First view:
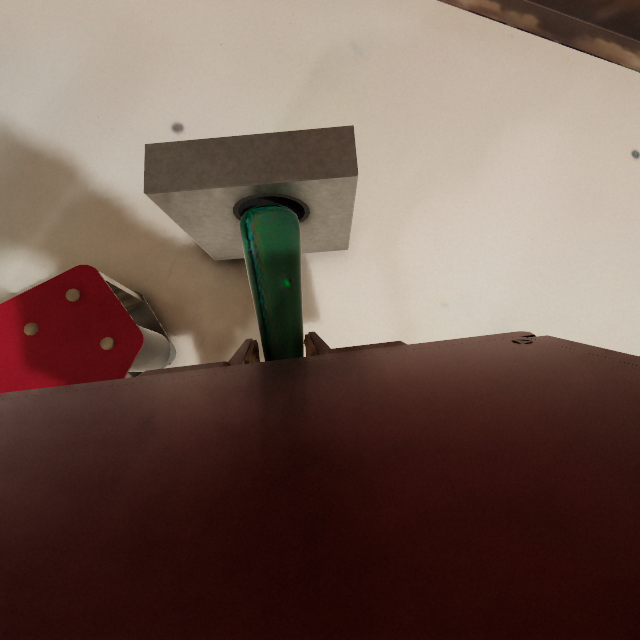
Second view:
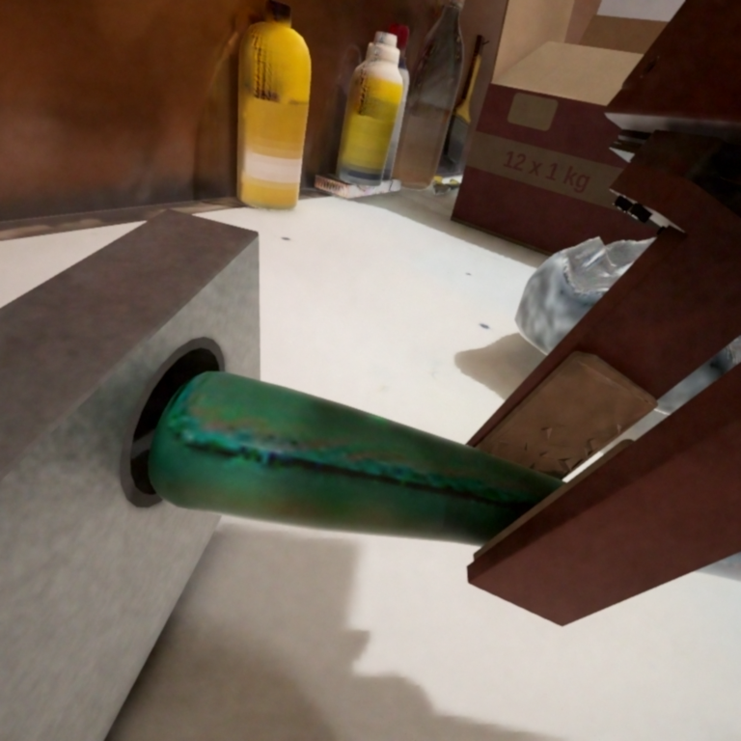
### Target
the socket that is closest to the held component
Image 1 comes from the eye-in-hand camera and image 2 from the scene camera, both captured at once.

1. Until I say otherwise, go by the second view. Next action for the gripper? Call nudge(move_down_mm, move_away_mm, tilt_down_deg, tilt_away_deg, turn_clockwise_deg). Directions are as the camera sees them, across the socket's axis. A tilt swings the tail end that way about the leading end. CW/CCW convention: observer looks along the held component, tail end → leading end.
nudge(-2.7, -0.3, 3, -2, 0)

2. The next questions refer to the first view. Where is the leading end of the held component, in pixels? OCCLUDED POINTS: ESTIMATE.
(269, 215)

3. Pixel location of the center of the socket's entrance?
(272, 212)

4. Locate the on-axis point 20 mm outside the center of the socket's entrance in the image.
(273, 247)

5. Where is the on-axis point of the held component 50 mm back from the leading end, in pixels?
(278, 304)

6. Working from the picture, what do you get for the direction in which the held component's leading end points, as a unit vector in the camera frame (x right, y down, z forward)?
[-0.13, -0.98, 0.16]

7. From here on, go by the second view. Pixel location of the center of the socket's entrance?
(182, 417)

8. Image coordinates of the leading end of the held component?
(180, 430)

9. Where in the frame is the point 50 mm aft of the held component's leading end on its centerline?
(398, 479)

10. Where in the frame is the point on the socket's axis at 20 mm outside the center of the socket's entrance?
(267, 441)

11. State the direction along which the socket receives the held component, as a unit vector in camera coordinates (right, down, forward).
[-0.97, -0.26, 0.04]

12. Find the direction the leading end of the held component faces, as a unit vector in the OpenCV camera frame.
[-0.98, -0.22, 0.00]

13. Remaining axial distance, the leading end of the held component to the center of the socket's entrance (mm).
0.4 mm

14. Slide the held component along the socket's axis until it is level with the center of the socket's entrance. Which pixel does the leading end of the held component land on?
(178, 429)

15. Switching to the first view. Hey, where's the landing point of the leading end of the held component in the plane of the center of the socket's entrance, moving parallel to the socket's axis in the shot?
(269, 214)
